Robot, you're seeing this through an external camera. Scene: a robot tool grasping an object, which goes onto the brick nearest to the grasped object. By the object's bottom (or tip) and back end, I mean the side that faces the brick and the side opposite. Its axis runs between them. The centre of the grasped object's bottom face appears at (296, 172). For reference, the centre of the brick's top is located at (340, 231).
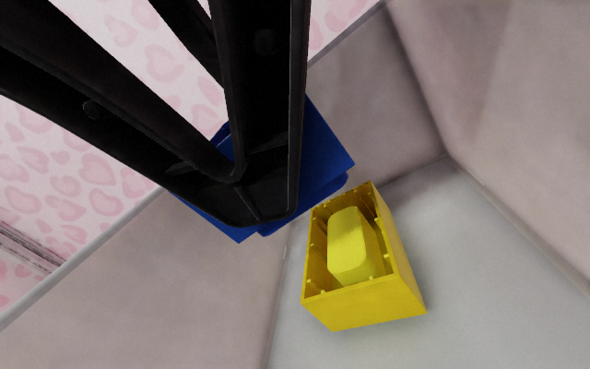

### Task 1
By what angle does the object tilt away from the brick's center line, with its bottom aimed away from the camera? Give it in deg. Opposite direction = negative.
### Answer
4.3
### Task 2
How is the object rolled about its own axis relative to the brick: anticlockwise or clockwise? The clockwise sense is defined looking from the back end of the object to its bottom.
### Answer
Anticlockwise
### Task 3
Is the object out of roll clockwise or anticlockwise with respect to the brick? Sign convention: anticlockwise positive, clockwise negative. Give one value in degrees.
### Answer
10.4
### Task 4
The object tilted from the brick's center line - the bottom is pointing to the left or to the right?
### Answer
Right
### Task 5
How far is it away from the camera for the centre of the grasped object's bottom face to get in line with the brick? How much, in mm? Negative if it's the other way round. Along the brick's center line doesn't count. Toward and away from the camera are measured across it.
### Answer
2.1
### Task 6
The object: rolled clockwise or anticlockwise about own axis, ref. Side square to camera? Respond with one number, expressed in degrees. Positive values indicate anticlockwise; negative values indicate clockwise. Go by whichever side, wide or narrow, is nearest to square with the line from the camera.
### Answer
-14.4
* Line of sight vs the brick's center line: 51.9°
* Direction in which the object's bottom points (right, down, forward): [0.62, 0.66, 0.43]
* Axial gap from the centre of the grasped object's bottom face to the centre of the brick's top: 30.0 mm
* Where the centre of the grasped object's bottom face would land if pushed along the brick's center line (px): (345, 232)
